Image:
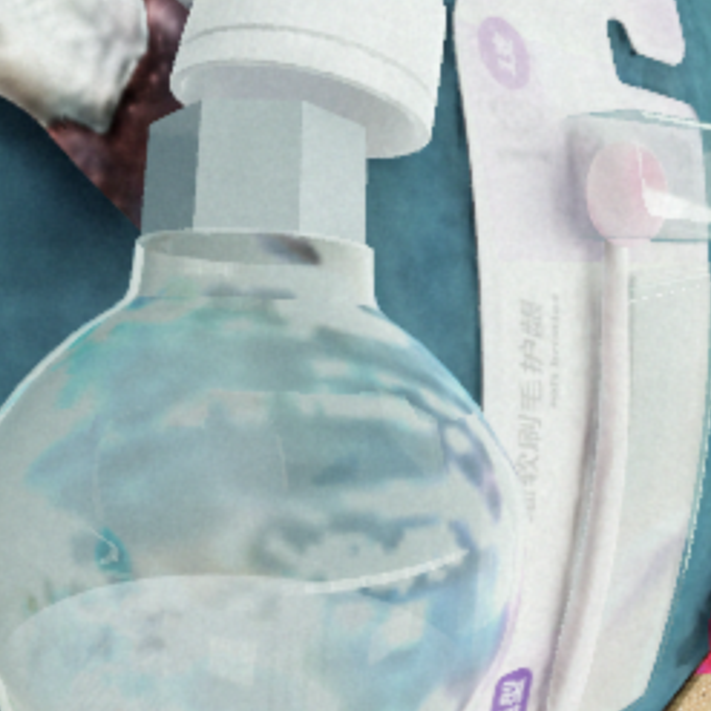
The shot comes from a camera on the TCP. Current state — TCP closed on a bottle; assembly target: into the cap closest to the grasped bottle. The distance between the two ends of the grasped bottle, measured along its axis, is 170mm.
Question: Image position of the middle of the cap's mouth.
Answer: [298, 116]
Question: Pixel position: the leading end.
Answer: [259, 138]
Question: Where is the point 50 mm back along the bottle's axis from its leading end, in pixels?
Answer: [240, 577]
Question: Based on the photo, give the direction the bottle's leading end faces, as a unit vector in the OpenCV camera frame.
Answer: [0.04, -1.00, 0.08]
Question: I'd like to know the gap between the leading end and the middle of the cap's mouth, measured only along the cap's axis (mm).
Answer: 3.6 mm
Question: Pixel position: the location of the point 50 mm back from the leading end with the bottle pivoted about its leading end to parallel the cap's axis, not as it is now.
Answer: [168, 556]
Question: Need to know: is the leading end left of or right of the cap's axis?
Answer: Left
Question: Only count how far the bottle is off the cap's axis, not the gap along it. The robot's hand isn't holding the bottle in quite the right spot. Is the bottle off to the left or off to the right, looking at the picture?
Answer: It's off to the left.
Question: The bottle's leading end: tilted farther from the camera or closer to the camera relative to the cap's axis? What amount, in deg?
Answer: Farther, 4 deg
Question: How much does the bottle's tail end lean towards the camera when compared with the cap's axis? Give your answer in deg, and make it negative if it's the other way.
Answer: +4
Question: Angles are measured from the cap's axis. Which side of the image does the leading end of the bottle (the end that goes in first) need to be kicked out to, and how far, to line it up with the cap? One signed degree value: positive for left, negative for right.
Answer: -10°
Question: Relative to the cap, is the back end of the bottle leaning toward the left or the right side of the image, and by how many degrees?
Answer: Toward the right side, 10 degrees
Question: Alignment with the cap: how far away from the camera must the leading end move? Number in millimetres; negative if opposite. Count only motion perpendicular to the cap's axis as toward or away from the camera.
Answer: -0.2
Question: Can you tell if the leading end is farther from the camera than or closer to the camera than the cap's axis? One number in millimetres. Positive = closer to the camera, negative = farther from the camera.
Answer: -0.2
